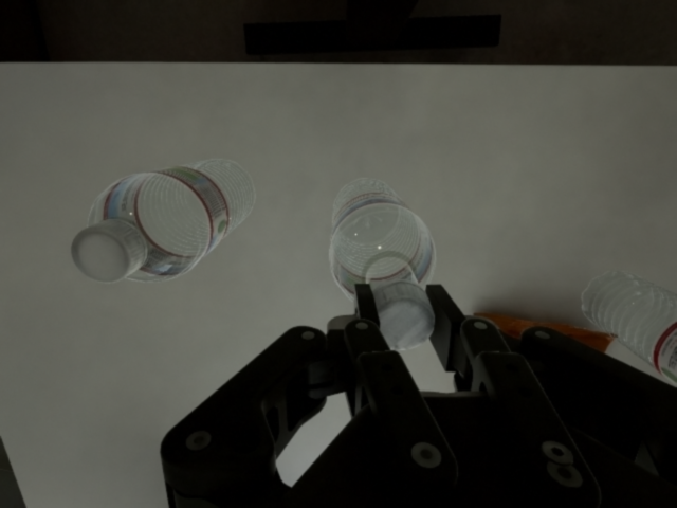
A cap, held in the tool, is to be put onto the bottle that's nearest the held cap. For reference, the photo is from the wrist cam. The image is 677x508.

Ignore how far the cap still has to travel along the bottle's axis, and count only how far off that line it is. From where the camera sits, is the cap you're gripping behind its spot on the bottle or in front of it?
Behind
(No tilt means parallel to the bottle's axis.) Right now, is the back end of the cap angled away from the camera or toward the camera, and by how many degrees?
Away from the camera, 8 degrees
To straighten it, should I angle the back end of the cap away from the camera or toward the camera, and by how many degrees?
Toward the camera, 8 degrees
